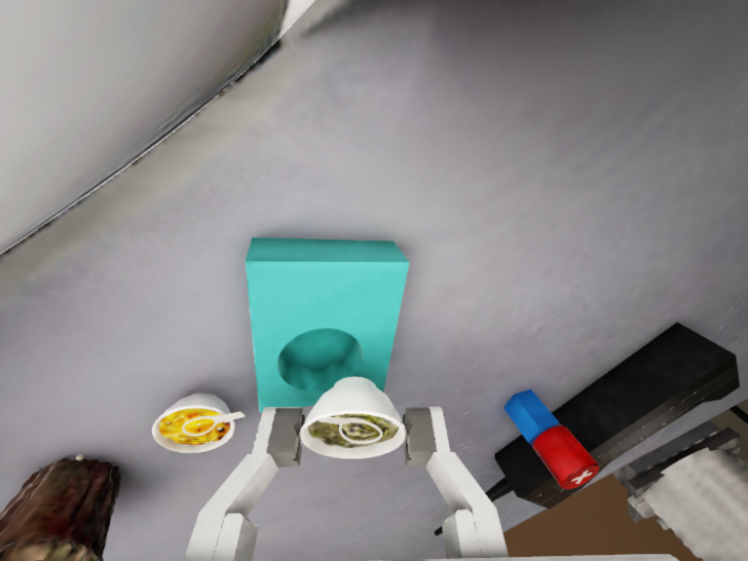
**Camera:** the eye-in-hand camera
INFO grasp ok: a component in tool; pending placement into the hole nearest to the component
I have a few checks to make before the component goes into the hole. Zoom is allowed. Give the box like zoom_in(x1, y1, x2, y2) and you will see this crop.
zoom_in(210, 290, 450, 530)
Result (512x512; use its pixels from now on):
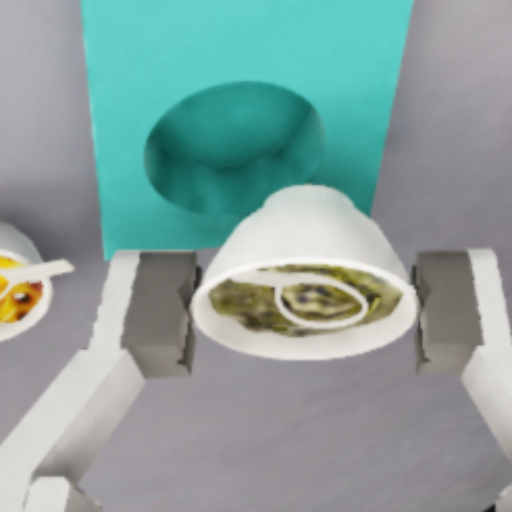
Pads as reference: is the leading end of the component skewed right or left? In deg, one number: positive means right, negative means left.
0
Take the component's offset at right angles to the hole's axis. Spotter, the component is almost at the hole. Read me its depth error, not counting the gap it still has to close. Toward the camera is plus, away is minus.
-1.7 mm
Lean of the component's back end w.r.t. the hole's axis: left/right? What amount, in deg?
Left, 13°
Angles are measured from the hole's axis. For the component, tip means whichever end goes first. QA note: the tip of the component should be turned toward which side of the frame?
Left
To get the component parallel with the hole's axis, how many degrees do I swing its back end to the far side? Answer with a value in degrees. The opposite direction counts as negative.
-8
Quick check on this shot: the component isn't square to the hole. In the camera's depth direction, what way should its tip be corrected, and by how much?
Away from the camera, 8°
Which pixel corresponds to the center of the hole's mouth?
(237, 152)
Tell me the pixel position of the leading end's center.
(308, 210)
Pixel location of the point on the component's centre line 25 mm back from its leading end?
(305, 334)
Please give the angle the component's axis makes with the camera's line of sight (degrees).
59°
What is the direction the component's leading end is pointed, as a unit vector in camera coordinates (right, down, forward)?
[-0.02, -0.64, 0.77]
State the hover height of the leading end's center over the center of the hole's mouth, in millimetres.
19.5 mm
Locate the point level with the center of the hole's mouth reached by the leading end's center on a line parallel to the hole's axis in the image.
(293, 145)
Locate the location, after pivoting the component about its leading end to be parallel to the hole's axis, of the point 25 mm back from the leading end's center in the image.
(334, 320)
